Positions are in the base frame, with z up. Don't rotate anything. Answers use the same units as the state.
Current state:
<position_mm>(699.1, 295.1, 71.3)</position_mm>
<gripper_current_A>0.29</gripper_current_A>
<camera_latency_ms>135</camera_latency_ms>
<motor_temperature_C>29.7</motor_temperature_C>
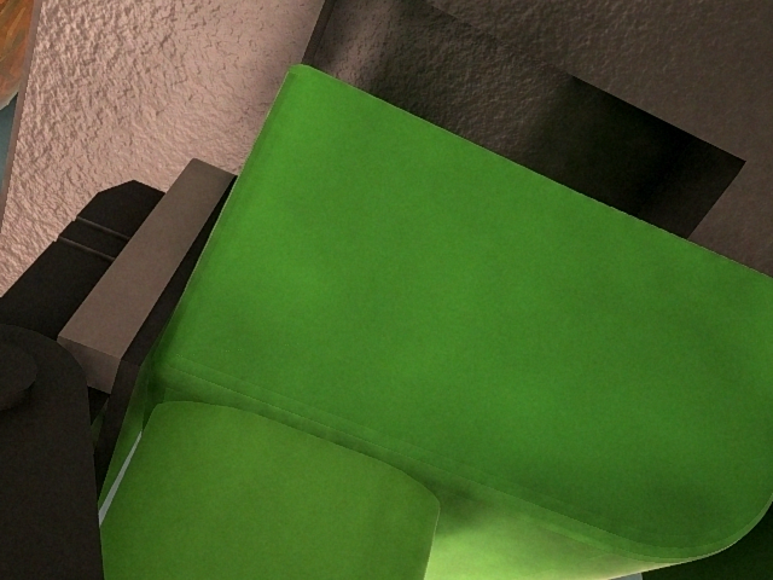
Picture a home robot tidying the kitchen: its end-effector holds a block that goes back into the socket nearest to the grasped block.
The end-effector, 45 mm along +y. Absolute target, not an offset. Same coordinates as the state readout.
(699.1, 340.1, 71.3)
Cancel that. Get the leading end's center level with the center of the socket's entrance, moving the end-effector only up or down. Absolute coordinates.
(699.1, 295.1, 56.2)
